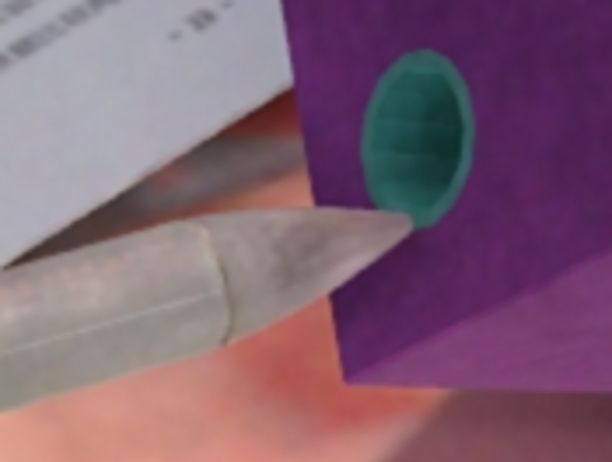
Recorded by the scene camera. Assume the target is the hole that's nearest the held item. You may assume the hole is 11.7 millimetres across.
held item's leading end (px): (408, 223)
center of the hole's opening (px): (416, 140)
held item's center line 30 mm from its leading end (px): (49, 327)
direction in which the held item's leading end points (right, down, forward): [0.90, -0.29, 0.33]
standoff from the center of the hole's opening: 0.54 cm
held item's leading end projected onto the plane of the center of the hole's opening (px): (462, 226)
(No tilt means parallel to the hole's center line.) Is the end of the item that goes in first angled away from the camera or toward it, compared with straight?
toward
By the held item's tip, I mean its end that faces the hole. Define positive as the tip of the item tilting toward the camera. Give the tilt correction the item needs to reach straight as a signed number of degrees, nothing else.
-13
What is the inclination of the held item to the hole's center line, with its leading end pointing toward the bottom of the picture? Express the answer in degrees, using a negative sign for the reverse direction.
-18
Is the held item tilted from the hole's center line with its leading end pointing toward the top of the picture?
yes
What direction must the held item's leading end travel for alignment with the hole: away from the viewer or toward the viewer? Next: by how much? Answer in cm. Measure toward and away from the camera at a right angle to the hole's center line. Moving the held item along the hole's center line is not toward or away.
away, 0.66 cm
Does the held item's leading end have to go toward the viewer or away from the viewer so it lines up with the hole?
away
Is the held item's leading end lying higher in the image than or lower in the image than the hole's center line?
lower
